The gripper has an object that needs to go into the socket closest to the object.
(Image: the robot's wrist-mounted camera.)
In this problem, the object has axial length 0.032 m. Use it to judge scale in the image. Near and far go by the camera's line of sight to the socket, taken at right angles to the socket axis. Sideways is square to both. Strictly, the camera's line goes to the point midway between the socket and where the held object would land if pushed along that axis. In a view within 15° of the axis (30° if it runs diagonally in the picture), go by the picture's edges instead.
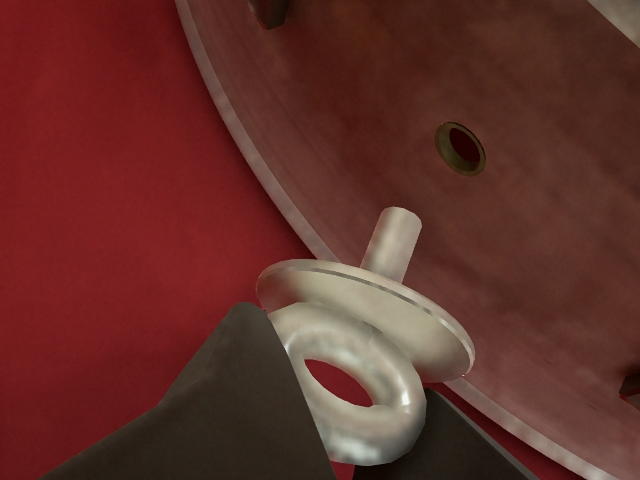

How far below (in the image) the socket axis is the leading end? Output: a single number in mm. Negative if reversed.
+2.0
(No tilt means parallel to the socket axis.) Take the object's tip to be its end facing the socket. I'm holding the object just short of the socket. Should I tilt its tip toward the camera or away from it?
Toward the camera.
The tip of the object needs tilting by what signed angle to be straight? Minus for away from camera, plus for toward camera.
+6°
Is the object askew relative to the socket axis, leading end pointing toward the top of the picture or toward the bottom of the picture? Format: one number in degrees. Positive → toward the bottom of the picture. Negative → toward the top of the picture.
-24
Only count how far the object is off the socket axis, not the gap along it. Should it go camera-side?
Yes.
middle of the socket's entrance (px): (458, 150)
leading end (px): (401, 219)
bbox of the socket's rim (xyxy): [439, 129, 478, 171]
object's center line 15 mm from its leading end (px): (363, 319)
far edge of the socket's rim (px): (447, 160)
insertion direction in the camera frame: [0.71, -0.59, 0.38]
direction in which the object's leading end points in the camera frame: [0.36, -0.81, 0.45]
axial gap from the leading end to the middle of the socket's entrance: 9.2 mm
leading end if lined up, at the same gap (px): (410, 190)
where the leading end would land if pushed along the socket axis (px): (446, 181)
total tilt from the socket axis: 25°
